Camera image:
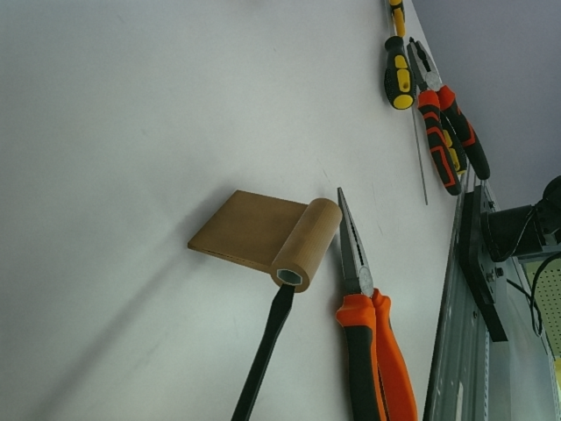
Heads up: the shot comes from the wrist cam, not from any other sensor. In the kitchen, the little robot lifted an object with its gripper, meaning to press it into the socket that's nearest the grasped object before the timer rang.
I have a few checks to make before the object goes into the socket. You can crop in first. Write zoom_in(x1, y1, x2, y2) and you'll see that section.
zoom_in(240, 260, 350, 370)
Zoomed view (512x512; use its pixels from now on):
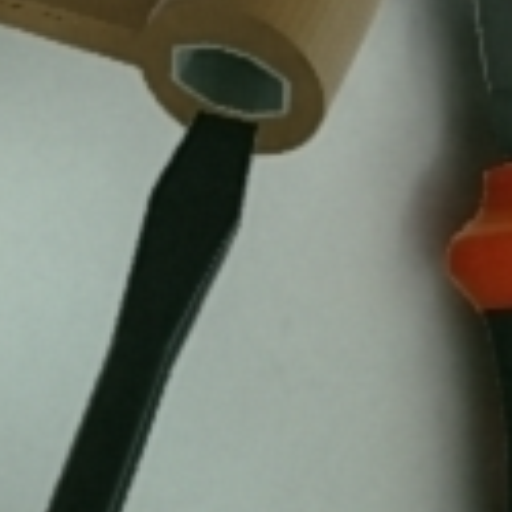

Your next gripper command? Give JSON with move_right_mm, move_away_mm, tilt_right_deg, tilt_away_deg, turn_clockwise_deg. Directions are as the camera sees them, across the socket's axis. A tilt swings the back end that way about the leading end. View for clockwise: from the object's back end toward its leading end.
{"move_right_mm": -1.4, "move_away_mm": 1.9, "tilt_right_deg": -7, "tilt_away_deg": 0, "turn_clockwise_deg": 0}
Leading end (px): x=227, y=120
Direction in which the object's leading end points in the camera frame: [0.28, -0.59, 0.75]
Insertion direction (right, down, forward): [0.38, -0.54, 0.75]
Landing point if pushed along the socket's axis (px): x=252, y=75
